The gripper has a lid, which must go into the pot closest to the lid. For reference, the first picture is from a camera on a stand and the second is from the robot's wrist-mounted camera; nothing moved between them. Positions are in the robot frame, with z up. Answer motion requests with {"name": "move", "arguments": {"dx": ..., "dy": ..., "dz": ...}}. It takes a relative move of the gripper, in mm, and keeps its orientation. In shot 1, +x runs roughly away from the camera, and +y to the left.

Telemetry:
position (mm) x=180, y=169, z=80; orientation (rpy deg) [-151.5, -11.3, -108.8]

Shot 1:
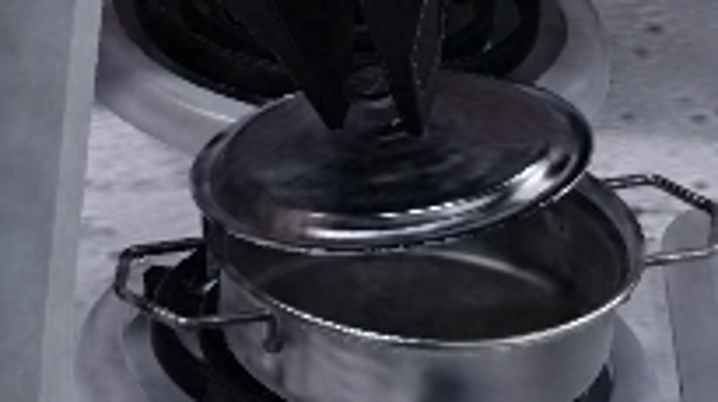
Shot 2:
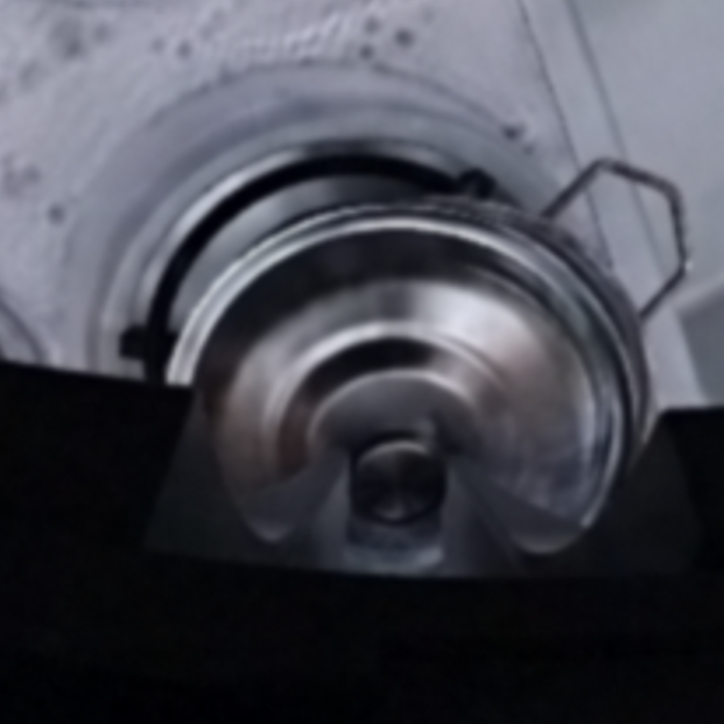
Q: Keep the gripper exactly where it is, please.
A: {"name": "move", "arguments": {"dx": 0, "dy": 0, "dz": 0}}
